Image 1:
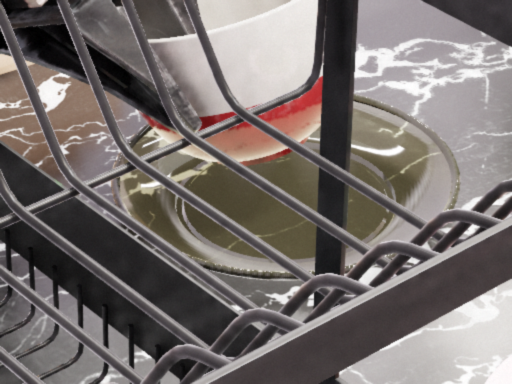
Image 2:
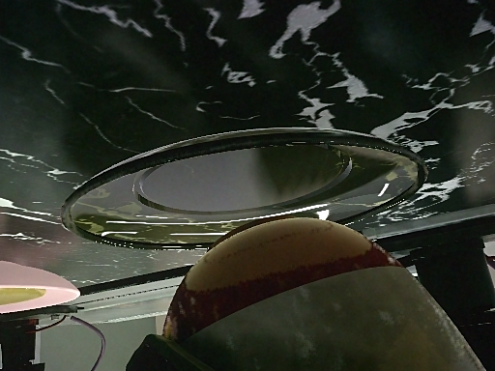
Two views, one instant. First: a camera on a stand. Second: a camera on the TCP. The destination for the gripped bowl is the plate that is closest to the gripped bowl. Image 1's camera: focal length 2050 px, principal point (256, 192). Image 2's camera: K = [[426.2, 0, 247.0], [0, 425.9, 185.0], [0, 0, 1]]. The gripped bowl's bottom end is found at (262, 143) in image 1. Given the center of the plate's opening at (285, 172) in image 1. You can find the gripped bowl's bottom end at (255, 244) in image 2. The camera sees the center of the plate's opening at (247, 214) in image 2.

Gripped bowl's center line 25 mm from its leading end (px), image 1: (247, 92)
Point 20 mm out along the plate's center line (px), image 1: (285, 134)
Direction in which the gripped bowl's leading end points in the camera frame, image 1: [0.26, 0.89, 0.38]
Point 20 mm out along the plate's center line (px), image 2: (253, 258)
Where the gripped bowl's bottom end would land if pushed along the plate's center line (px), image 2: (250, 208)
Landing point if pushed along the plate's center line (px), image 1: (262, 173)

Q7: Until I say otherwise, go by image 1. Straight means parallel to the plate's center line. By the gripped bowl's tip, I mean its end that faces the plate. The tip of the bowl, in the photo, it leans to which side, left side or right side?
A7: right

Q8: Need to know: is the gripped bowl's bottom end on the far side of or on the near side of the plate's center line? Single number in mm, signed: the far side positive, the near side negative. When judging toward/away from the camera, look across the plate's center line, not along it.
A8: -0.3

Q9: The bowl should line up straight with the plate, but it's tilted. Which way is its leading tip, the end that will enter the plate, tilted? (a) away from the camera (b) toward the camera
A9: b

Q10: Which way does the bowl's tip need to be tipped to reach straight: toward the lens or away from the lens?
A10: Away from the lens, by 10°.

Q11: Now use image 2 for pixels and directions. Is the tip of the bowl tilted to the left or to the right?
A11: The tip is tilted to the left.

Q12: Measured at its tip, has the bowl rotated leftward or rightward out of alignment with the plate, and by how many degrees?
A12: Leftward, 12°
